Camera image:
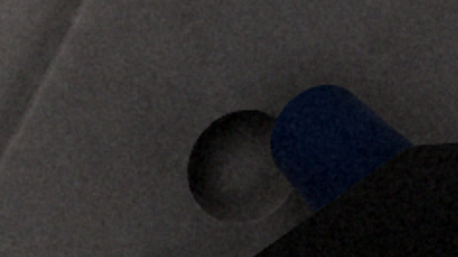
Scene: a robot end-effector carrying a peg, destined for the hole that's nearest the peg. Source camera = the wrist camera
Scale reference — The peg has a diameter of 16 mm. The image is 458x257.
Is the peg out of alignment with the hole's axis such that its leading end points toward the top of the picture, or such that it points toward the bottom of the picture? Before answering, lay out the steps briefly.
Leading end at [318, 132]
10 mm back along its center line: [347, 162]
If it were straight, that would be at [339, 151]
The difference has a component of 12.8 px toward the bottom of the picture
At about 7.0 px/mm, that's 12.8 / 7.0 = 1.8 mm
Its back end leans asin(1.8 / 10) = 10° that way, so its leading end points toward the top of the picture
Answer: up
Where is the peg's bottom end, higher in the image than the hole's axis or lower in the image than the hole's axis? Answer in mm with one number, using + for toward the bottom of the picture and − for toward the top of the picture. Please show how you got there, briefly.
Leading end at [318, 132], hole at [245, 166]
Gap along the axis ≈ 3.5 mm
Pushed straight in, it lands at [311, 127]
Its miss has a component of 33.2 px toward the top of the picture
Scale that way ≈ 6.42 px/mm
Offset = 33.2 / 6.42 = 5.2 mm
Answer: -5.2
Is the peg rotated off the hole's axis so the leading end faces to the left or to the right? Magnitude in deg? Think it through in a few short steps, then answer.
Leading end at [318, 132]
10 mm back along its center line: [347, 162]
If it were straight, that would be at [339, 151]
The difference has a component of 7.9 px to the right
At about 6.67 px/mm, that's 7.9 / 6.67 = 1.2 mm
Its back end leans asin(1.2 / 10) = 7° that way, so its leading end points to the left
Answer: left, 7°
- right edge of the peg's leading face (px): [364, 125]
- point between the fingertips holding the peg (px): [454, 212]
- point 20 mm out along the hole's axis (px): [279, 212]
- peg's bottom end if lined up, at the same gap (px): [250, 173]
